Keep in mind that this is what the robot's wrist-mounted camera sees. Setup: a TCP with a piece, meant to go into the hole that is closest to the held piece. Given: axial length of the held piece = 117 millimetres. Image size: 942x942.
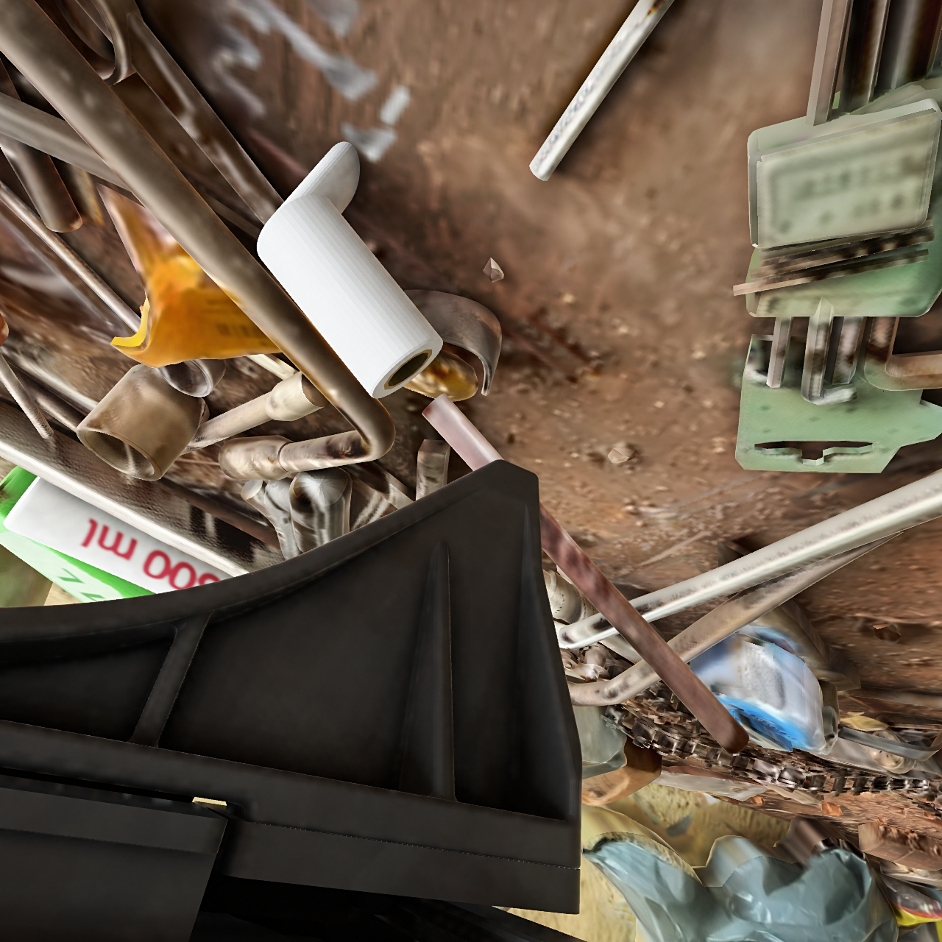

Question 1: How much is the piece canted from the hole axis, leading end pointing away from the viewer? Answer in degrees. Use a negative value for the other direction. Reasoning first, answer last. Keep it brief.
If it were straight, the piece would be seen about 80° from end-on
It's seen about 82° from end-on
Its tail end leans 82 - 80 = 2° away from the viewer, so its leading end points toward the viewer
=> -2
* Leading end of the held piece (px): [433, 403]
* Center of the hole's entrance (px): [408, 369]
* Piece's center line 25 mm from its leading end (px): [498, 475]
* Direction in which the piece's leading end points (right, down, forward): [-0.67, -0.74, 0.00]
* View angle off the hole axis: 76°
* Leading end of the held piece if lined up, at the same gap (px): [433, 400]
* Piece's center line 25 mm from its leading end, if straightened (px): [494, 479]
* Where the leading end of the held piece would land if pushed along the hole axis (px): [408, 373]
